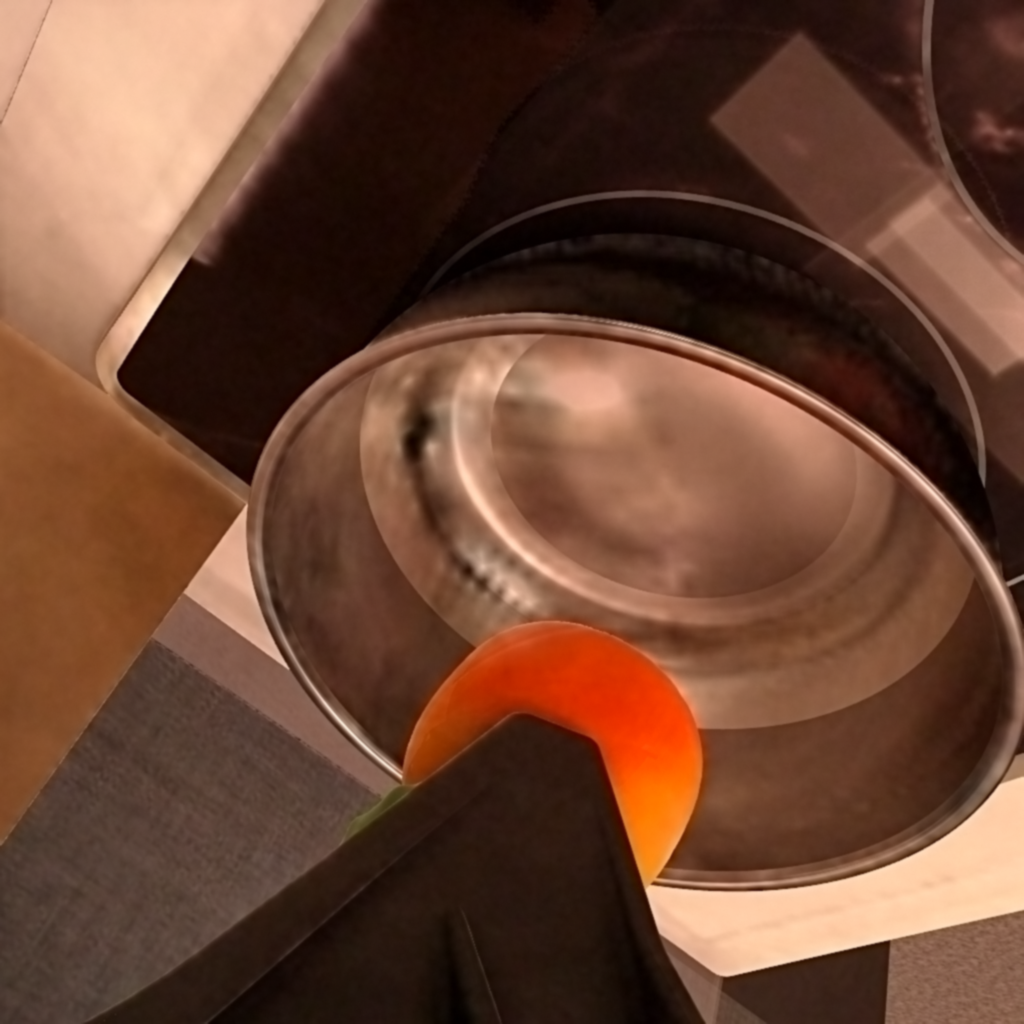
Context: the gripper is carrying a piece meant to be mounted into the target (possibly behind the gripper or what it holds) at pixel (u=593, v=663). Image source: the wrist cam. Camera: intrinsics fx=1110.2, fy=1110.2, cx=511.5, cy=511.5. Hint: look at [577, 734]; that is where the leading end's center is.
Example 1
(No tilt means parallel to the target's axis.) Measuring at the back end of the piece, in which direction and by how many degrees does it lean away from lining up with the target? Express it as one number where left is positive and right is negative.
+9°
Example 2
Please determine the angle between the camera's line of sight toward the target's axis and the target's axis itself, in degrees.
51
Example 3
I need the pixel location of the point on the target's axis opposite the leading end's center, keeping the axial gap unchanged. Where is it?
[572, 730]
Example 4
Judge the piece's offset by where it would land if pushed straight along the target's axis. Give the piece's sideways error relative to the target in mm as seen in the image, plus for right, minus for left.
+0.9 mm
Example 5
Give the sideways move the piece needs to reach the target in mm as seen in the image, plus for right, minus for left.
-0.9 mm
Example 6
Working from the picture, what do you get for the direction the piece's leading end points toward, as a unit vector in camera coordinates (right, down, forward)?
[0.39, -0.33, 0.86]
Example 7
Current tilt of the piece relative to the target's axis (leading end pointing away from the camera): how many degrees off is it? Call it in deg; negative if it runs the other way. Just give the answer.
+19
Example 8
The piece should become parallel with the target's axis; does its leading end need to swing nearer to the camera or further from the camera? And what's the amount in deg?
19° nearer
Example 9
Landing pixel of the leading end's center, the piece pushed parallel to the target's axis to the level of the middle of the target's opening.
[599, 667]
